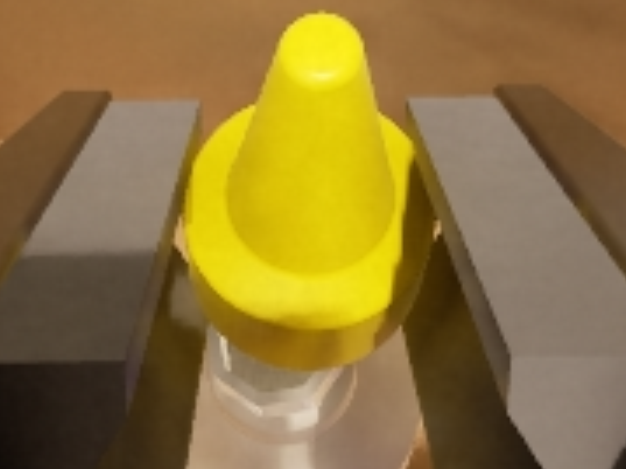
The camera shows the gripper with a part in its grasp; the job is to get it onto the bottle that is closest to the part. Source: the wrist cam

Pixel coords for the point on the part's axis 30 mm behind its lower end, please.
(319, 80)

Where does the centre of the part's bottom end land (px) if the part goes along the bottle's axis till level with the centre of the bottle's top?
(318, 340)

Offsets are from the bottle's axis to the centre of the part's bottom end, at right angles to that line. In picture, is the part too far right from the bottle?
Yes

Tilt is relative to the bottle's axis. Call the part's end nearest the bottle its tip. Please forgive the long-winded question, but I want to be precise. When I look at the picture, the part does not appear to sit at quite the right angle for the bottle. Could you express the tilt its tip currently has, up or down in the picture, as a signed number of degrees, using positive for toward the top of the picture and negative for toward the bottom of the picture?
-7°

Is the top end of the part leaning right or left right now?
Right

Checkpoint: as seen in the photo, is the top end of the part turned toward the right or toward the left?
right

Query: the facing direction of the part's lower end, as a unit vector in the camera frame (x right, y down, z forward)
[-0.01, 0.19, 0.98]

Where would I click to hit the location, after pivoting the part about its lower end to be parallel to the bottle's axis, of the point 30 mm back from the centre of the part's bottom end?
(286, 137)

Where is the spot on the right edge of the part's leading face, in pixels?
(421, 264)

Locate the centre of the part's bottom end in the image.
(306, 263)

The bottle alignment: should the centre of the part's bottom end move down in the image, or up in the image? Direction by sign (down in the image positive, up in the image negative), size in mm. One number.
-0.3

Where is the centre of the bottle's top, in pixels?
(274, 338)

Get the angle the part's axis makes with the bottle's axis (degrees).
8°
